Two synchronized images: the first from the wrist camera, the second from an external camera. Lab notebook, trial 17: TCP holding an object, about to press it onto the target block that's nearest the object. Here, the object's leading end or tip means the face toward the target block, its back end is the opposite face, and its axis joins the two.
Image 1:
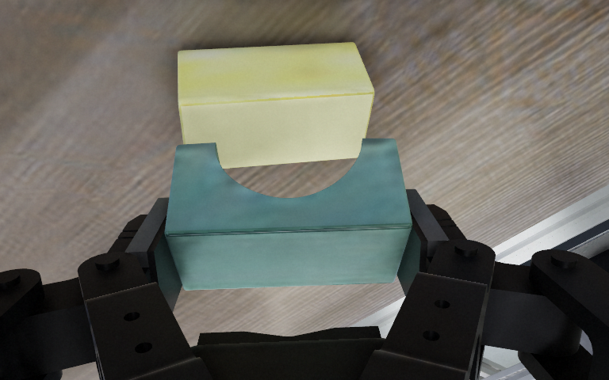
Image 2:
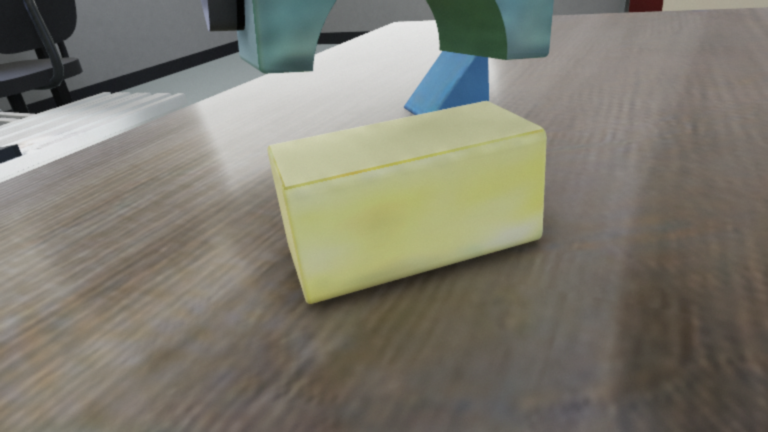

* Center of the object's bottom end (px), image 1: [286, 174]
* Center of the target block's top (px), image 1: [278, 134]
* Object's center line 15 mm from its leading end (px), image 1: [287, 215]
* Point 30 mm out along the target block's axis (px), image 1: [291, 206]
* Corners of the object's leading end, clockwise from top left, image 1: [173, 143], [395, 136], [382, 201], [192, 207]
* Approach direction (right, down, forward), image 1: [-0.16, -0.74, 0.65]
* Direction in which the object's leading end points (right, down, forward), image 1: [-0.04, -0.79, 0.61]
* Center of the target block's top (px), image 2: [400, 136]
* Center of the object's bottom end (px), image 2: [391, 58]
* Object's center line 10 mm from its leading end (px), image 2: [391, 9]
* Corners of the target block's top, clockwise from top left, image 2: [262, 144], [486, 98], [551, 127], [281, 188]
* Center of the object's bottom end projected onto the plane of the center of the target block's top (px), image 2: [399, 136]
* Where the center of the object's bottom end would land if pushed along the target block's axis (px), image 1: [279, 134]

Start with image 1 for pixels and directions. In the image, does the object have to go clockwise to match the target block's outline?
Yes.

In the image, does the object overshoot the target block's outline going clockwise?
No.

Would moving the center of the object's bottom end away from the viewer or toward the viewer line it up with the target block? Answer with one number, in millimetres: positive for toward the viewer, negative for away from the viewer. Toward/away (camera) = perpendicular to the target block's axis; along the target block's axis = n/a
0.2

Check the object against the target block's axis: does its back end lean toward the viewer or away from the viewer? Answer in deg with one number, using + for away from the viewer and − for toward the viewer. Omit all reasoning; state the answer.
3

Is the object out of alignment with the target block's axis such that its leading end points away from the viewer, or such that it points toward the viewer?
Toward

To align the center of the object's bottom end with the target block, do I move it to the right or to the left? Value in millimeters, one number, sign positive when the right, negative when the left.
-0.3

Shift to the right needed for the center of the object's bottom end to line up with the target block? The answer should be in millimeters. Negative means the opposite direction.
-0.3

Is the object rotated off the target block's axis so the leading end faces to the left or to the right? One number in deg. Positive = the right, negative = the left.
7

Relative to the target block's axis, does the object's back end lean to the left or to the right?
Left
